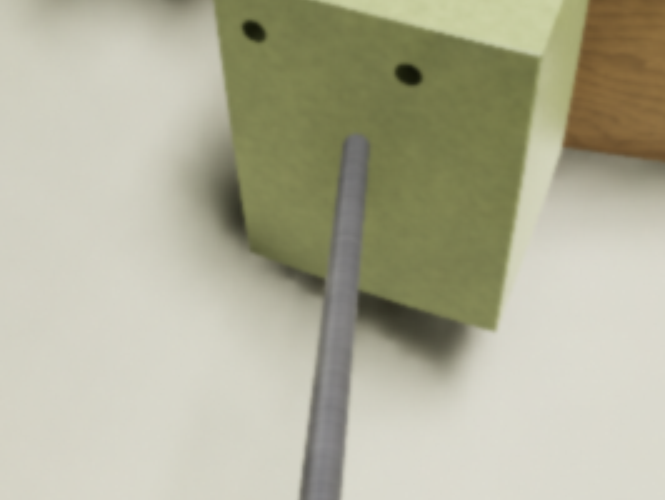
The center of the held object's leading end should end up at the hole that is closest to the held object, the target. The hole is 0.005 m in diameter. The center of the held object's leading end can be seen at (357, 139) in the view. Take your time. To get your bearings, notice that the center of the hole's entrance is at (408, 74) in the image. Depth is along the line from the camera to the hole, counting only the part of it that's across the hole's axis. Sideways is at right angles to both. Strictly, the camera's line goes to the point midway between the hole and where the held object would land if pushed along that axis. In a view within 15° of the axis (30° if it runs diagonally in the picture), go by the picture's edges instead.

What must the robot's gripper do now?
Tilt the held object's tail end 13° to the left and 20° away from the viewer, pivoting on its leading end. Move the held object 2 mm to the right and 3 mm toward the viewer. Then guide it straight in.
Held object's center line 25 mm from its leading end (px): (347, 235)
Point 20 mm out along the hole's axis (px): (364, 154)
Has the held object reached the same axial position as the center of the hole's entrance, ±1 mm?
No
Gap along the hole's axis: 16 mm
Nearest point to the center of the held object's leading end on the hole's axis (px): (374, 136)
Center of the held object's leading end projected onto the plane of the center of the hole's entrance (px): (392, 78)
